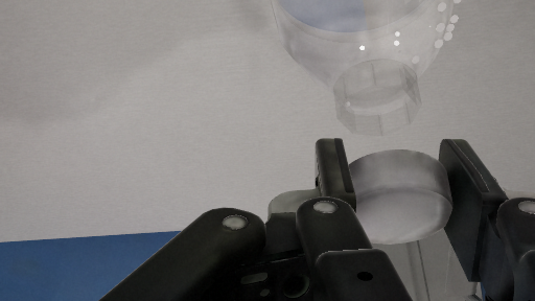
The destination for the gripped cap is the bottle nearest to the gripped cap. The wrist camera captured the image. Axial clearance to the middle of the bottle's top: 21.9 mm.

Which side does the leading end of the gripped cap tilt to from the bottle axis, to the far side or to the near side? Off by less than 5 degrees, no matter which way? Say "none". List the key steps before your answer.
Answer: Leading end at [390, 180]
10 mm back along its center line: [394, 212]
If it were straight, that would be at [395, 212]
The difference has a component of 0.3 px to the near side
At about 1.89 px/mm, that's 0.3 / 1.89 = 0.2 mm
Its rear end leans asin(0.2 / 10) = 1° that way, so its leading end points to the far side
So: none

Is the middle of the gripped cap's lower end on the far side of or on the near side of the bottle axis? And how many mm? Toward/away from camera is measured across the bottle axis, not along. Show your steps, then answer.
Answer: Leading end at [390, 180], bottle at [379, 111]
Gap along the axis ≈ 21.9 mm
Pushed straight on, it lands at [380, 117]
Its miss has a component of 5.6 px to the far side
Scale that way ≈ 2.14 px/mm
Offset = 5.6 / 2.14 = 2.6 mm
So: Far side, 2.6 mm
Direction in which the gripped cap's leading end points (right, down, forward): [0.01, -0.80, 0.60]
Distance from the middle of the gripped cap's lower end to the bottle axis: 2.6 mm
